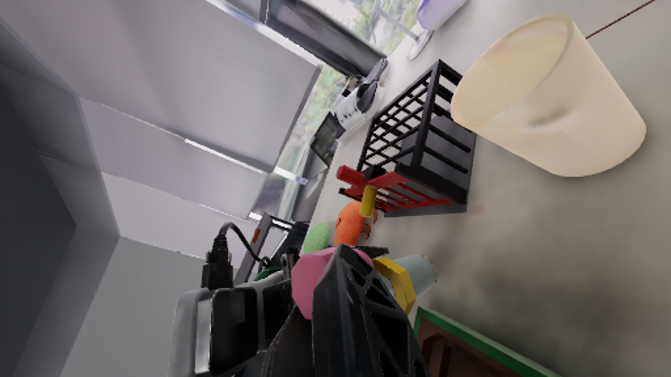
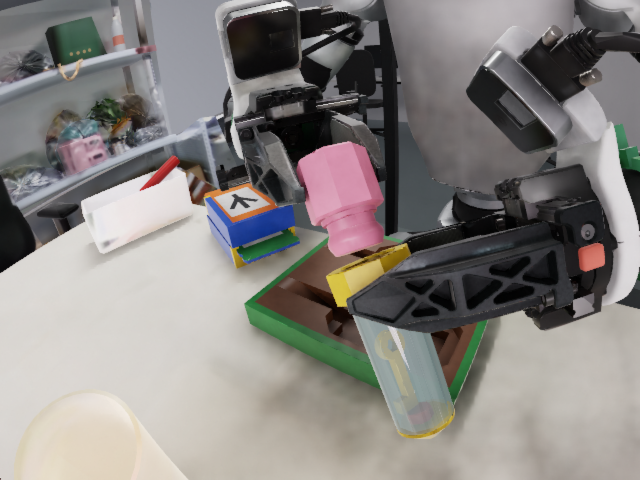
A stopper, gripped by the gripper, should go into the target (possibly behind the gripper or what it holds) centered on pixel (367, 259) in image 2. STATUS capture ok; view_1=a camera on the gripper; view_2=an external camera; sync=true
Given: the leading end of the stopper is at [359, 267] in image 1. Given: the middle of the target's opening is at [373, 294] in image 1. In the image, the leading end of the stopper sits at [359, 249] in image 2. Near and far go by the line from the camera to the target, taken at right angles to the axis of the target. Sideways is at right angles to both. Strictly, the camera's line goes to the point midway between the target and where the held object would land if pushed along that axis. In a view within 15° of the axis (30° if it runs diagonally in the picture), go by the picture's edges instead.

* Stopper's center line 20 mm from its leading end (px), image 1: [337, 277]
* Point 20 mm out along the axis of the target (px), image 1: [354, 303]
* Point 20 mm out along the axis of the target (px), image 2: [350, 215]
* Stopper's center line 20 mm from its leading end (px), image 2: [343, 199]
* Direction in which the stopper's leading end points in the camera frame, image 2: [0.30, 0.95, -0.10]
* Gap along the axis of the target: 0.0055 m
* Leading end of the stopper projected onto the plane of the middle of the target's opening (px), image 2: [364, 263]
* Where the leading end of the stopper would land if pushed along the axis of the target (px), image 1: [364, 266]
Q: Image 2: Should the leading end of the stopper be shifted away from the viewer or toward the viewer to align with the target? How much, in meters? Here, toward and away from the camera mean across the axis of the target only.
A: 0.0150 m away
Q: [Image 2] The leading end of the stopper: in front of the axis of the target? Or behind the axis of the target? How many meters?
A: 0.0150 m in front
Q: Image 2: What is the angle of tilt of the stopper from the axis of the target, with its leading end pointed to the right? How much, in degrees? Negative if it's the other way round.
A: -3.6
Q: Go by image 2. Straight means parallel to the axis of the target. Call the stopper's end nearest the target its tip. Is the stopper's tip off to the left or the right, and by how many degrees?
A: The left, 3.6°
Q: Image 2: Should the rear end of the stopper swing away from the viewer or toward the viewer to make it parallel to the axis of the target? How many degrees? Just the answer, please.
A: 4.3° toward
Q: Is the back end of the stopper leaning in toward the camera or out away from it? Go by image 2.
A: away
